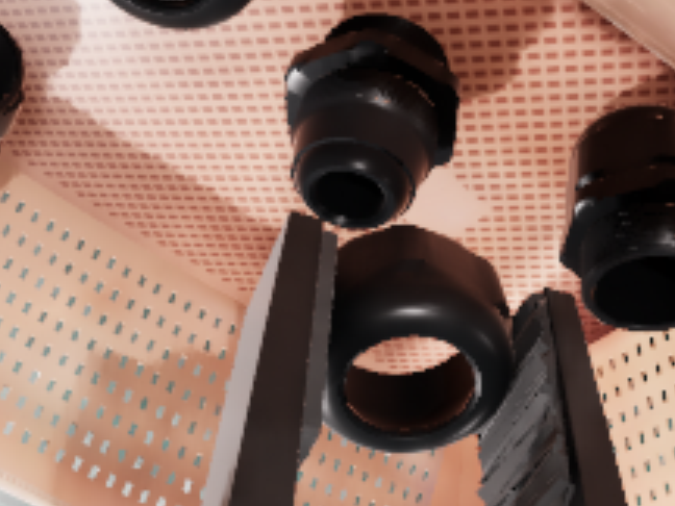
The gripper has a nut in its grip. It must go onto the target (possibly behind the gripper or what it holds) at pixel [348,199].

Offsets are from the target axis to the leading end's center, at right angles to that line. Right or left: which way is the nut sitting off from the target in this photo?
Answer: right
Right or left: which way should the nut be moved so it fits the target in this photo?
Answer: left
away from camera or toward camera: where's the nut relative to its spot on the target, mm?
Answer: away from camera, 6 mm
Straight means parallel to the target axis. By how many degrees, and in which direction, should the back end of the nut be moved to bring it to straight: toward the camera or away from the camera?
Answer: 22.6°, away from the camera
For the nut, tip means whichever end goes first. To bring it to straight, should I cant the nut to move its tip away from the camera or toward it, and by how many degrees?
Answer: Tip toward the camera, 22.6°
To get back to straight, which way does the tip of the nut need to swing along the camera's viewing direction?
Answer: Toward the camera
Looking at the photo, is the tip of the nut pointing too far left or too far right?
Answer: It's pointing too far left.
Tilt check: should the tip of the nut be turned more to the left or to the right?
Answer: right
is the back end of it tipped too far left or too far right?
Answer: right
